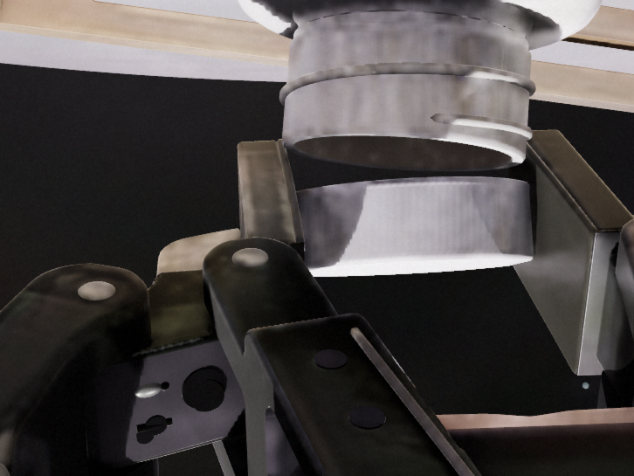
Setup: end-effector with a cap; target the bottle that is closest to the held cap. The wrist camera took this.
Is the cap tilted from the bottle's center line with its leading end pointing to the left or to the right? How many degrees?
Left, 8°

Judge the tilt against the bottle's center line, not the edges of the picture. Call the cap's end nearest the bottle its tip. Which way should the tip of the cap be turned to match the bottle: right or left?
Right

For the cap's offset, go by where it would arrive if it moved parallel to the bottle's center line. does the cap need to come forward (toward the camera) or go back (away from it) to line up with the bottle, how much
forward, 12.9 mm

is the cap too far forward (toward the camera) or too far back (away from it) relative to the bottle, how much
too far back, 12.9 mm
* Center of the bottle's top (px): (401, 154)
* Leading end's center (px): (398, 195)
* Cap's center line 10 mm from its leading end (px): (403, 259)
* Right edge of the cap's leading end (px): (530, 187)
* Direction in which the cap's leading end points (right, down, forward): [-0.04, -0.99, 0.14]
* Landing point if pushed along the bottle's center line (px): (400, 166)
